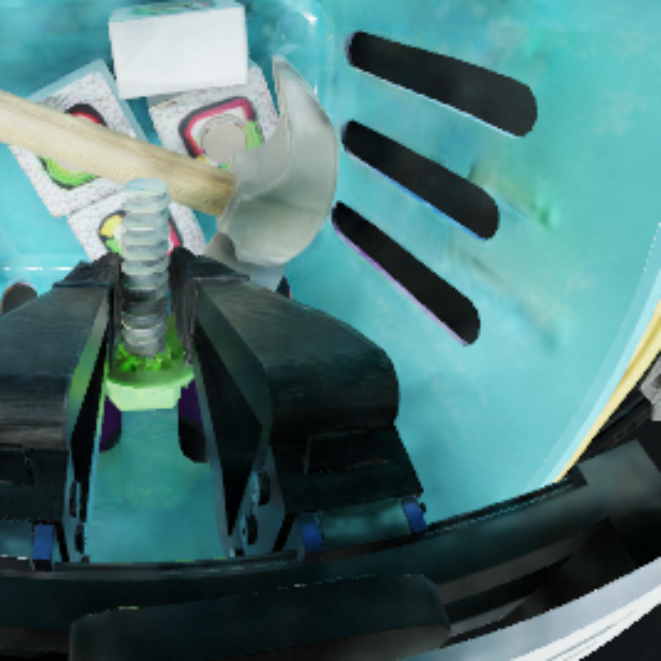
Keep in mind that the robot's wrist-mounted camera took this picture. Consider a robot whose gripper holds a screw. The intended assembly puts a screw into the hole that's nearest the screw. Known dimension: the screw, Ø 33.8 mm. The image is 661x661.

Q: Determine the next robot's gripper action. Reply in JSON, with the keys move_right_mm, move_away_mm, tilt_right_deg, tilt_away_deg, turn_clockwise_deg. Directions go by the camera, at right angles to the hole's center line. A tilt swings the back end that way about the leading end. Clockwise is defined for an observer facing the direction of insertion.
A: {"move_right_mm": 6.1, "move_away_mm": 18.0, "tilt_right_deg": 0, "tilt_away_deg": -2, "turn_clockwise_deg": 0}
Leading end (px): (143, 381)
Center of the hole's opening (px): (161, 452)
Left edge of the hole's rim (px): (111, 451)
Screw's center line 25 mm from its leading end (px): (144, 308)
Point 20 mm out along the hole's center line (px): (162, 416)
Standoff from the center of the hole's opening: 54 mm
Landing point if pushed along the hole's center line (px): (142, 491)
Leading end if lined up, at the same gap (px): (165, 341)
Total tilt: 2°
